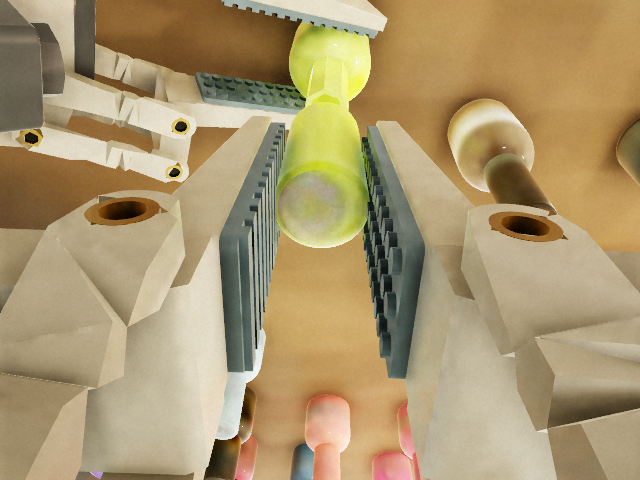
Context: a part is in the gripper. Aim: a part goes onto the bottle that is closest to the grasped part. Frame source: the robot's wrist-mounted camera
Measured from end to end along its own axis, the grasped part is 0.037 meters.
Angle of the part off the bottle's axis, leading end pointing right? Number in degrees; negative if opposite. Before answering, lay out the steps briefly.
Leading end at [324, 135]
30 mm back along its center line: [321, 192]
If it were straight, that would be at [319, 202]
The difference has a component of 1.5 px right
At about 5.3 px/mm, that's 1.5 / 5.3 = 0.3 mm
Its rear end leans asin(0.3 / 30) = 1° that way, so its leading end points left
Answer: -1
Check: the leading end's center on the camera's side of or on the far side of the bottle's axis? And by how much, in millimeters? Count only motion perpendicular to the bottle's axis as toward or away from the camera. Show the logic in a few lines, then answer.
Leading end at [324, 135], bottle at [326, 110]
Gap along the axis ≈ 25.9 mm
Pushed straight on, it lands at [326, 97]
Its miss has a component of 13.9 px towards the camera
Scale that way ≈ 3.39 px/mm
Offset = 13.9 / 3.39 = 4.1 mm
Answer: Camera's side, 4.1 mm
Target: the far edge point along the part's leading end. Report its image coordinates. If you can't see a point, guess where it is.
[322, 167]
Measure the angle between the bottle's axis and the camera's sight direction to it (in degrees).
22°
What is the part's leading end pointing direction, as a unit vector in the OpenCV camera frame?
[0.02, -0.54, 0.84]
